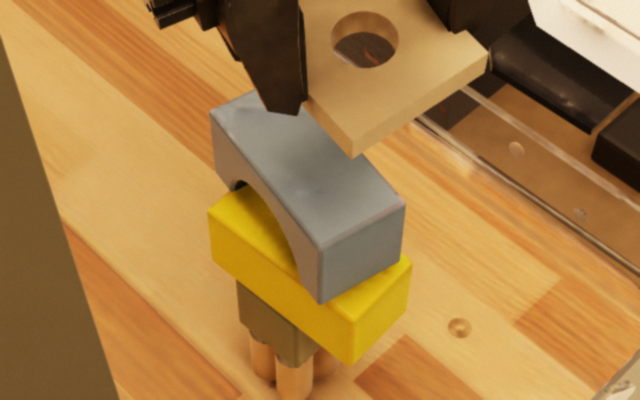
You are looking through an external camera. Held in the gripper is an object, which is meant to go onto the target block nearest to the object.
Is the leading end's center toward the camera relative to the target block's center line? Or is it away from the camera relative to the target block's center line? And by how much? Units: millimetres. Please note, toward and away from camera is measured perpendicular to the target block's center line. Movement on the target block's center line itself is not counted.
toward, 0.2 mm

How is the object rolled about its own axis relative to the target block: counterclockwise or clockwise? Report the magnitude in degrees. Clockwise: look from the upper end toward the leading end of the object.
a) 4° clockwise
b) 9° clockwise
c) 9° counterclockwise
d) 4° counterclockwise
d

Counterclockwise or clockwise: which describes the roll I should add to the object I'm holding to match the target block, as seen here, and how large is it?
Clockwise, 4°.

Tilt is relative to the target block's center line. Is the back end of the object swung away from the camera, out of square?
No

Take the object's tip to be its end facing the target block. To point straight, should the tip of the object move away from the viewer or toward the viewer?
toward

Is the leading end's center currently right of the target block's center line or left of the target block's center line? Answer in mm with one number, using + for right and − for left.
15.6

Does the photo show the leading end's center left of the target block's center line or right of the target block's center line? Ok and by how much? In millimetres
right, 15.6 mm

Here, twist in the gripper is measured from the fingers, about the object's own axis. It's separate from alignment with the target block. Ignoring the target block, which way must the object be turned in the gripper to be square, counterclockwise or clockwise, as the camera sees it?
It must be turned clockwise in the gripper.

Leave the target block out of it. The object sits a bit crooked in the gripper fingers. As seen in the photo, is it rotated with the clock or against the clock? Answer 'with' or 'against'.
against

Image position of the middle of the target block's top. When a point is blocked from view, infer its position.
x=304, y=154

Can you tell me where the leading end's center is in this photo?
x=364, y=58

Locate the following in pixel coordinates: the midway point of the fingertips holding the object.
x=359, y=46

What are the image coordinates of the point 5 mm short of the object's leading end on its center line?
x=365, y=47

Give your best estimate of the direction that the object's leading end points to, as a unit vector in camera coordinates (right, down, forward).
[0.01, 0.44, 0.90]

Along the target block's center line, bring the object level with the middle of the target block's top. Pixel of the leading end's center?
x=359, y=156
